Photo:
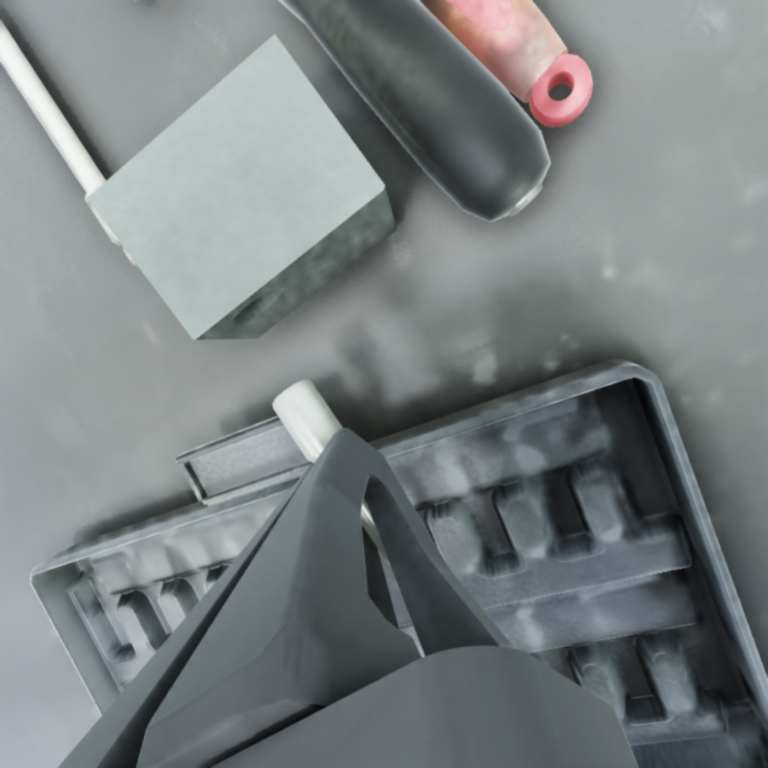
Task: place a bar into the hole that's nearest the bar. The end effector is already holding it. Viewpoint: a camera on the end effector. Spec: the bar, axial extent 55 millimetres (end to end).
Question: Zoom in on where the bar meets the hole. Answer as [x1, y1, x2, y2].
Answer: [170, 210, 440, 480]
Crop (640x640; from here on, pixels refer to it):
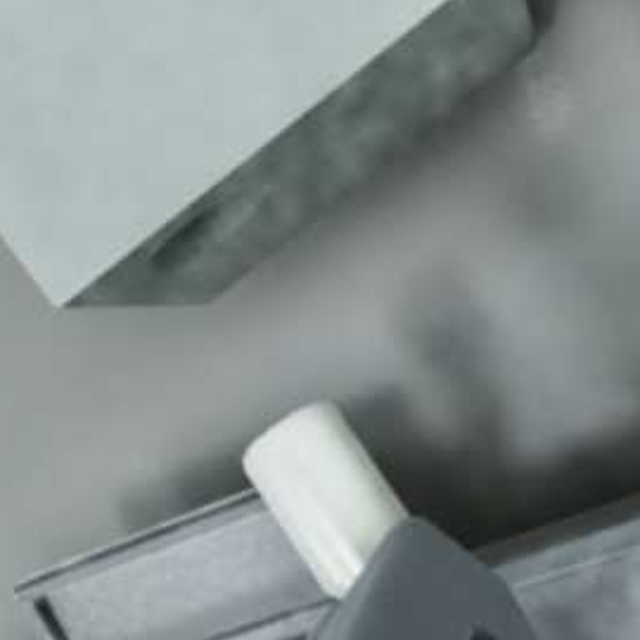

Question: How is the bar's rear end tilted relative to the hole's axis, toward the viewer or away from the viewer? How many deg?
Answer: 8° toward
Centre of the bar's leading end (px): (283,428)
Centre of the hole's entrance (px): (207,230)
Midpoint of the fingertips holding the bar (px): (420,593)
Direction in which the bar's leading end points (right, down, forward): [-0.58, -0.80, 0.11]
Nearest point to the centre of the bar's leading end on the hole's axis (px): (329,395)
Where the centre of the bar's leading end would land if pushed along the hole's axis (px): (159,263)
